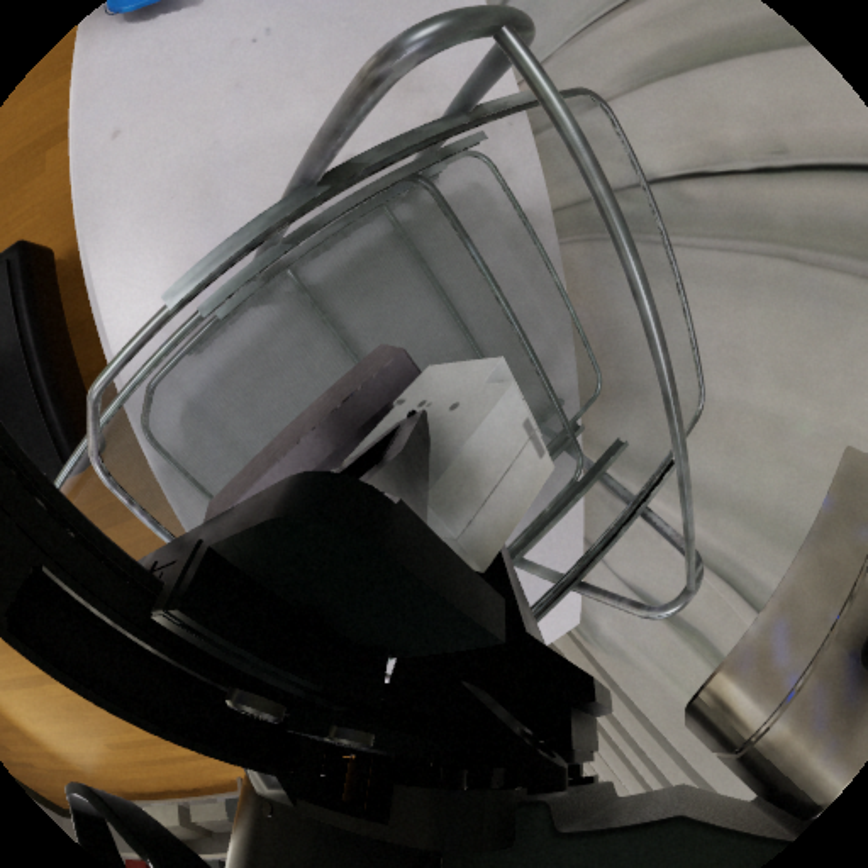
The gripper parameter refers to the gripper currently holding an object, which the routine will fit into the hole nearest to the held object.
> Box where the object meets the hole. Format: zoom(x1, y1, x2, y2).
zoom(170, 230, 620, 680)
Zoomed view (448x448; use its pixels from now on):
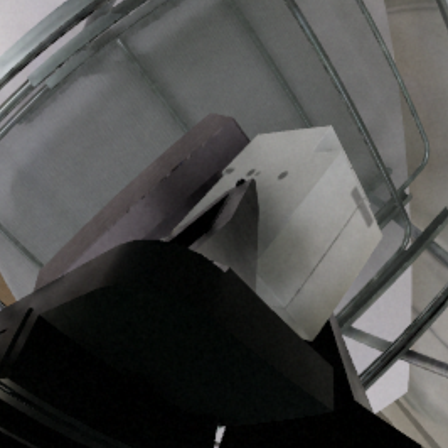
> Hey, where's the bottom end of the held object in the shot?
(223, 229)
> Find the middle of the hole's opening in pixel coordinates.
(176, 267)
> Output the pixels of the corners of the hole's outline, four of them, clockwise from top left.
(78, 298), (218, 170), (270, 235), (143, 349)
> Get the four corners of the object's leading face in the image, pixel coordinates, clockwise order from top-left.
(257, 134), (299, 195), (191, 324), (129, 272)
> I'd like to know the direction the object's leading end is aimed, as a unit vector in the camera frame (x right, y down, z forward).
[-0.57, -0.12, 0.81]
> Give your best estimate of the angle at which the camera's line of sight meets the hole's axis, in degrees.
28.6 degrees
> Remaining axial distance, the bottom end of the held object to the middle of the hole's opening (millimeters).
10.8 mm
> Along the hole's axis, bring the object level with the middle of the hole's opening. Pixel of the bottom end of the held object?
(215, 220)
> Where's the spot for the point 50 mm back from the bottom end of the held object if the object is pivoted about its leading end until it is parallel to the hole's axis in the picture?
(286, 297)
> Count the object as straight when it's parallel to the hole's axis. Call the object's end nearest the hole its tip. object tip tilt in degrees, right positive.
-10.9
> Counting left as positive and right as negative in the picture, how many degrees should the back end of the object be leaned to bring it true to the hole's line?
10.9°
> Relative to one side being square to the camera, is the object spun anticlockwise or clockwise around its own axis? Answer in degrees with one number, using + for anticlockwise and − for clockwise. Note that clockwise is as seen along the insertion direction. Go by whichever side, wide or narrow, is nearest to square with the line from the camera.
-24.4
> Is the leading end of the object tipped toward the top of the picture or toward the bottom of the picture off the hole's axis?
down
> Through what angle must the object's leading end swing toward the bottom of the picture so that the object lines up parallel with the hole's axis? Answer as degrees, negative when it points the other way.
-8.0
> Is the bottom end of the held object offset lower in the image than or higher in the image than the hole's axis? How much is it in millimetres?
higher, 17.6 mm
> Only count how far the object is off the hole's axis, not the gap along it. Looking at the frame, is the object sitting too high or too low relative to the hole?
Too high
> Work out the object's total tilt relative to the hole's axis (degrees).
13.6 degrees
